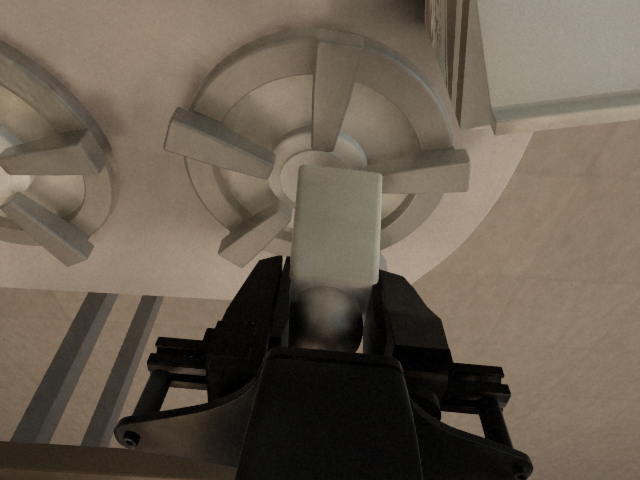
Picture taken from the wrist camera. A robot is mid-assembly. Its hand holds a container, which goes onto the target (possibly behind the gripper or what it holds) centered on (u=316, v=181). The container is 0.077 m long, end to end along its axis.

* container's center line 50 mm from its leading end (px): (330, 291)
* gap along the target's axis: 21.1 mm
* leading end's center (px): (336, 199)
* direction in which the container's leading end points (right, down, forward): [0.07, -0.72, 0.69]
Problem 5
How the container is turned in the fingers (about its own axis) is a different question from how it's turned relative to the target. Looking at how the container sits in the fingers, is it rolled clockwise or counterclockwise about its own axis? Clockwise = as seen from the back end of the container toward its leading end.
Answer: clockwise
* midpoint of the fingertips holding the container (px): (331, 280)
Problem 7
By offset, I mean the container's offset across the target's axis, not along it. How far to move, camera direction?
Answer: 7.4 mm away from the camera.
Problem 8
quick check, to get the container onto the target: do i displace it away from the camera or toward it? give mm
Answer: away from the camera, 7.4 mm
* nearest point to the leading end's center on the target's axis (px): (313, 211)
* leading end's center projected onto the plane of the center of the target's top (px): (337, 170)
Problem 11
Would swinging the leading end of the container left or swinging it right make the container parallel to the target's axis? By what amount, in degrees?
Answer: left, 1 degree
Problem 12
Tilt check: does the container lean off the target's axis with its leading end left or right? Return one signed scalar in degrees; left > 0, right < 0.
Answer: -1
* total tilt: 1 degree
